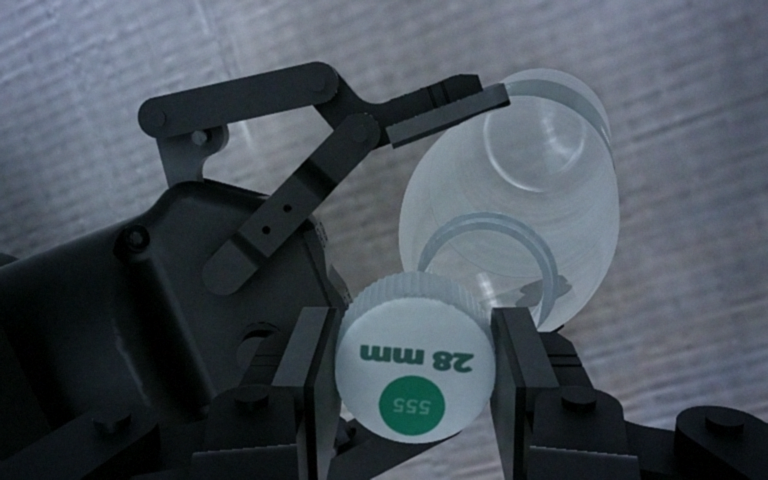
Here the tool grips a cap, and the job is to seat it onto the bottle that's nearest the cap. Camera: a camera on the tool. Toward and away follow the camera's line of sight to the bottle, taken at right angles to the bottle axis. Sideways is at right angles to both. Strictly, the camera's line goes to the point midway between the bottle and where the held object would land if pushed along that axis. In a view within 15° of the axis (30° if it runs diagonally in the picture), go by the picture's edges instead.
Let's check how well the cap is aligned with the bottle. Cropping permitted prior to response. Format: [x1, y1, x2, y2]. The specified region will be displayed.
[180, 90, 570, 480]
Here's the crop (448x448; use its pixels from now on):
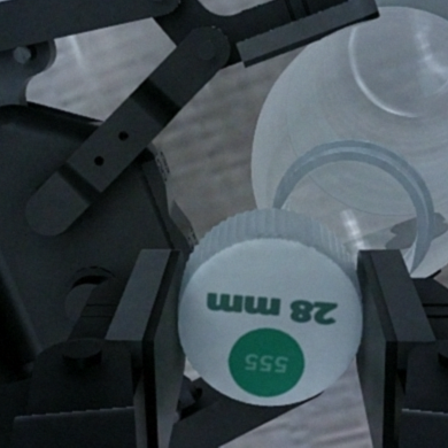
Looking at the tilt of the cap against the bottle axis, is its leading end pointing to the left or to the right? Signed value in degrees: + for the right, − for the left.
-11
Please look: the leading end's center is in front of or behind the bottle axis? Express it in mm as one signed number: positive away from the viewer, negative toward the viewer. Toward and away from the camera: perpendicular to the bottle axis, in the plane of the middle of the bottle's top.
8.7
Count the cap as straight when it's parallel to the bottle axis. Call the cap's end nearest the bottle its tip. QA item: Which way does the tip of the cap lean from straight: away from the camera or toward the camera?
The tip leans 5° away from the camera.
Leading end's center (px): x=270, y=291
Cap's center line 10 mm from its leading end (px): x=270, y=315
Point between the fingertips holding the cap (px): x=269, y=318
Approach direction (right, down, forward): [0.24, -0.27, 0.93]
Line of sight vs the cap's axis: 23°
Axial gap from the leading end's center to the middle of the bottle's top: 11.3 mm
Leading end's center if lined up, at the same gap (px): x=332, y=270
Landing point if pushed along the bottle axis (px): x=282, y=268
